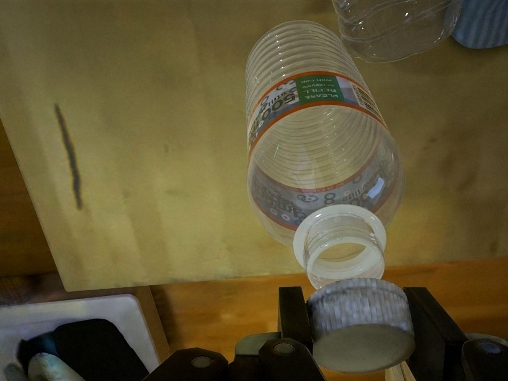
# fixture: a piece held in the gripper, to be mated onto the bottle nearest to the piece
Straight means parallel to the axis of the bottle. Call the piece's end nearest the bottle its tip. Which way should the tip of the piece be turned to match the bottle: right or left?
Left
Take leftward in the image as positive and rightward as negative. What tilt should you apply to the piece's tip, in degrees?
3°
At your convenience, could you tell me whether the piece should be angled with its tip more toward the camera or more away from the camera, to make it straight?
Away
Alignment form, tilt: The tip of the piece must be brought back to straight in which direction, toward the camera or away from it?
The tip must be brought back 13° away from the camera.
